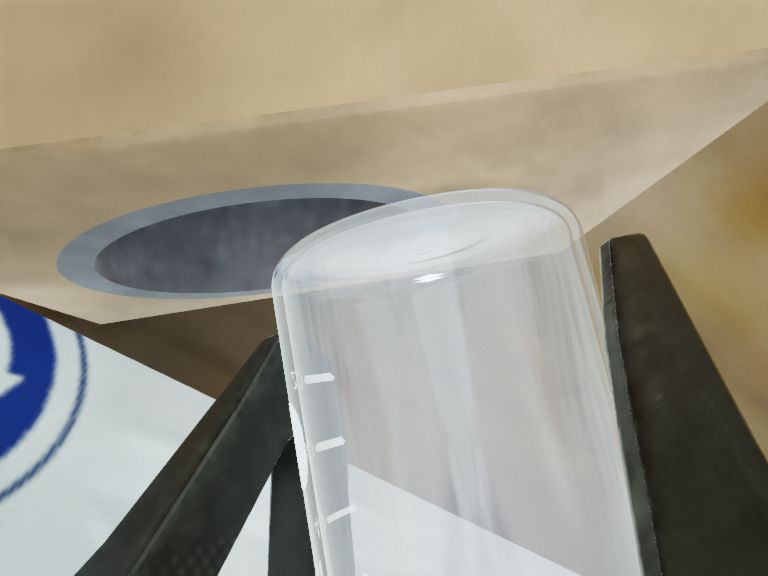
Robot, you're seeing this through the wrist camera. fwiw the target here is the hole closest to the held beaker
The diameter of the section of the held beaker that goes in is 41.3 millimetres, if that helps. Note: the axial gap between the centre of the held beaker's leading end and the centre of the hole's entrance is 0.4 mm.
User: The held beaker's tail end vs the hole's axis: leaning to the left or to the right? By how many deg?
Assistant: Right, 1 deg

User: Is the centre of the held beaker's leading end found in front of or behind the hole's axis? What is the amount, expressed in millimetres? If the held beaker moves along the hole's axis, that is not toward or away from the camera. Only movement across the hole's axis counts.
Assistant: Behind, 0.2 mm

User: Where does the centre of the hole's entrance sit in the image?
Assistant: (268, 255)

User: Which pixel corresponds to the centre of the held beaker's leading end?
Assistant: (418, 235)

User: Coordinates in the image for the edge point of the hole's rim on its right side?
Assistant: (423, 231)

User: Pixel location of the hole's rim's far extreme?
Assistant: (289, 285)

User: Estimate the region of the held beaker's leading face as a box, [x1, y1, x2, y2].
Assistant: [277, 179, 562, 273]

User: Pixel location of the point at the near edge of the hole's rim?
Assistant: (233, 204)

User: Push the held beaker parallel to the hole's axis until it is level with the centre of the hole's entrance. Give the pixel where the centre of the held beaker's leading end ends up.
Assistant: (418, 232)
